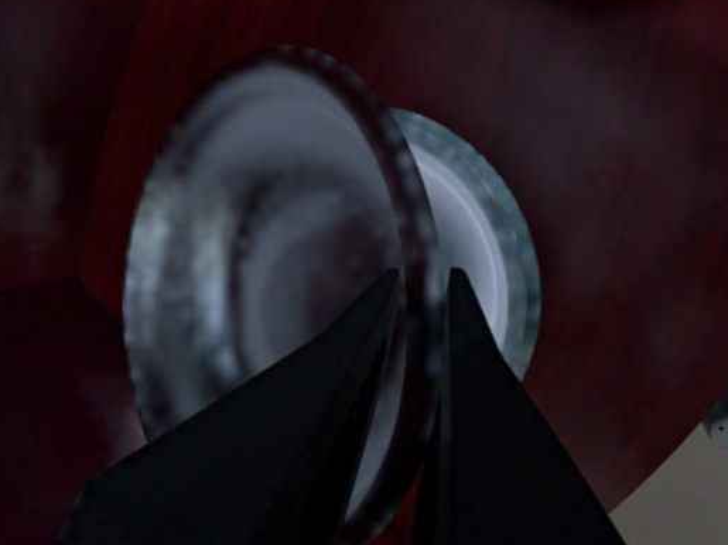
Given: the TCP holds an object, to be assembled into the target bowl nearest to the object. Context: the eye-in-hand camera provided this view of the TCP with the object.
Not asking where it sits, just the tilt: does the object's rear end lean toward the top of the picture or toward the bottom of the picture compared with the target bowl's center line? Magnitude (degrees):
up, 15°
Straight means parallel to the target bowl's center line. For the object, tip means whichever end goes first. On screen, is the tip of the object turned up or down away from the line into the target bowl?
down
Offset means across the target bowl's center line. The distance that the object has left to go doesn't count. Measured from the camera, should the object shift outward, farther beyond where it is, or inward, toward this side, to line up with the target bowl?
Outward
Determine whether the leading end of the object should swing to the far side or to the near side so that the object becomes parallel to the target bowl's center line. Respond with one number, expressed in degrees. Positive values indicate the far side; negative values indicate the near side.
10
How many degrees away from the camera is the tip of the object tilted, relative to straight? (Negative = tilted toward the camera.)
-10°
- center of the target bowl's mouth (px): (337, 298)
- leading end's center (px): (306, 309)
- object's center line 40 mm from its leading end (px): (220, 310)
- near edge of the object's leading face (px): (408, 261)
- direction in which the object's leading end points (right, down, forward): [0.66, 0.03, 0.75]
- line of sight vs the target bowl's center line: 31°
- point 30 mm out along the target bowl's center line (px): (303, 311)
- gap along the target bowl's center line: 38.0 mm
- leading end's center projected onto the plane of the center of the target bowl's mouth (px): (350, 292)
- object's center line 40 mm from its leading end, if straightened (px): (240, 334)
